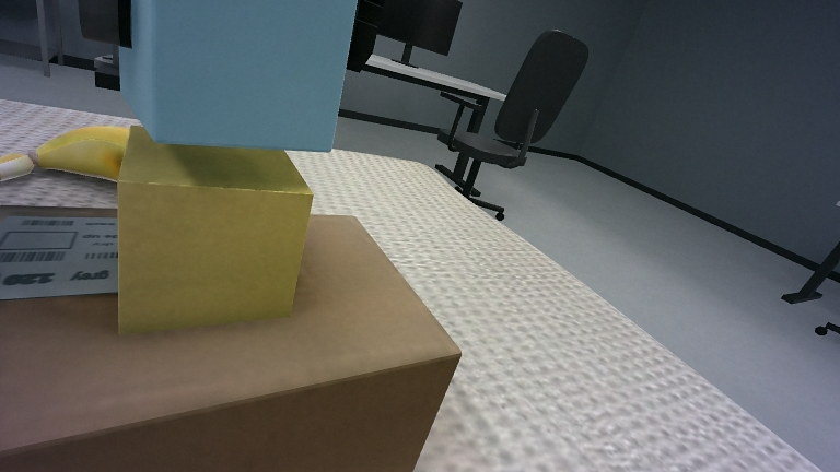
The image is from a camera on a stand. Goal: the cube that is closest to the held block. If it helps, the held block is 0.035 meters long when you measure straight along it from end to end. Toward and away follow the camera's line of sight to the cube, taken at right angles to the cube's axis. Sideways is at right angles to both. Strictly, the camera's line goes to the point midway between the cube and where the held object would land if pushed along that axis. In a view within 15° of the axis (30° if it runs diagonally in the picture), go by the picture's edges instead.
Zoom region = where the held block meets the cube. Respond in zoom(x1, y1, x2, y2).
zoom(30, 0, 430, 400)
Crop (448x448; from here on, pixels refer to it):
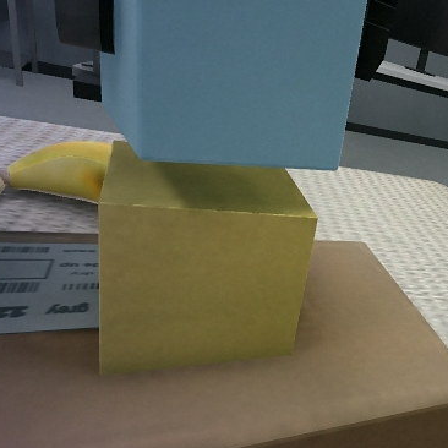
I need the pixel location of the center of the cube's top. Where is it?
[211, 176]
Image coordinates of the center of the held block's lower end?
[221, 139]
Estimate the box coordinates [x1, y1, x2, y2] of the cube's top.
[96, 138, 319, 217]
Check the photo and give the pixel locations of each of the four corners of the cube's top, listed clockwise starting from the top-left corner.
[111, 138], [281, 160], [319, 217], [96, 202]
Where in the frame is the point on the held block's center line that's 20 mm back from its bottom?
[228, 28]
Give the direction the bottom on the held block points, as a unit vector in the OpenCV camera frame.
[-0.25, 0.88, 0.40]
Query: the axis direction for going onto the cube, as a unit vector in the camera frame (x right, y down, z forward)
[-0.27, 0.87, 0.41]
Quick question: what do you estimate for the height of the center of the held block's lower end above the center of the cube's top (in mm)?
8.5 mm
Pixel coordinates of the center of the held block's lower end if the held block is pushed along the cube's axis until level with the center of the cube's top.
[217, 180]
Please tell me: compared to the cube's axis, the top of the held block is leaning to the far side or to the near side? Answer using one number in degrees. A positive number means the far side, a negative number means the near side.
1
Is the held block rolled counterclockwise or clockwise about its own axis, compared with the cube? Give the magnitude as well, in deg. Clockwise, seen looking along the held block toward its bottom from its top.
Counterclockwise, 11 degrees
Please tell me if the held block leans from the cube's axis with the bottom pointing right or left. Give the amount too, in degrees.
Right, 1 degree
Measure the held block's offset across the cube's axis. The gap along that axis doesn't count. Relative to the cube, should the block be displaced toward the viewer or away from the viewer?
Away from the viewer
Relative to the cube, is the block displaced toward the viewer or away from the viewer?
Toward the viewer
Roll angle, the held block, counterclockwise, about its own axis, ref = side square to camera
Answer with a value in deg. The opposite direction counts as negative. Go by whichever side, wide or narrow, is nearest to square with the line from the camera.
18
